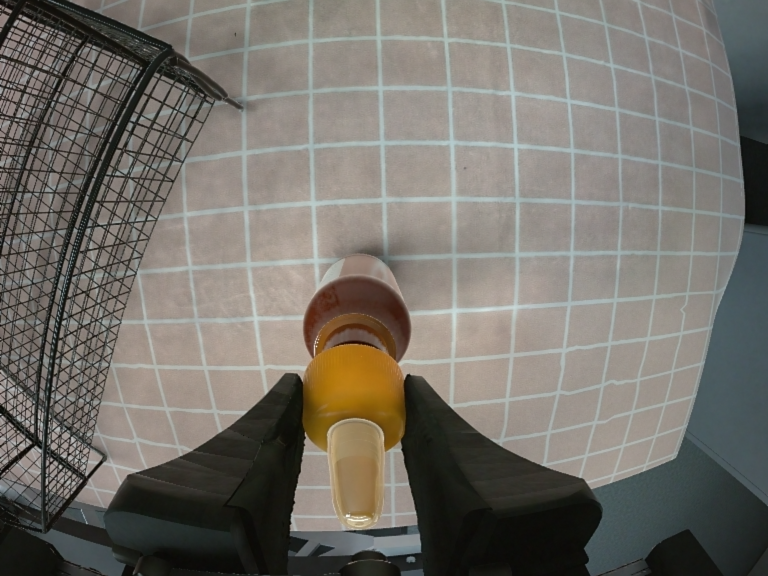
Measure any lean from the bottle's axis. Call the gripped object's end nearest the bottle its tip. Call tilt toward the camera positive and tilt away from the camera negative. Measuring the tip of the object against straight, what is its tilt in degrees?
+16°
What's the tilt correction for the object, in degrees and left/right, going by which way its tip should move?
2° right
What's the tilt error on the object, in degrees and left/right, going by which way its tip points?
2° left
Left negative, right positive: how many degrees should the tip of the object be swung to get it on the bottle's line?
2°
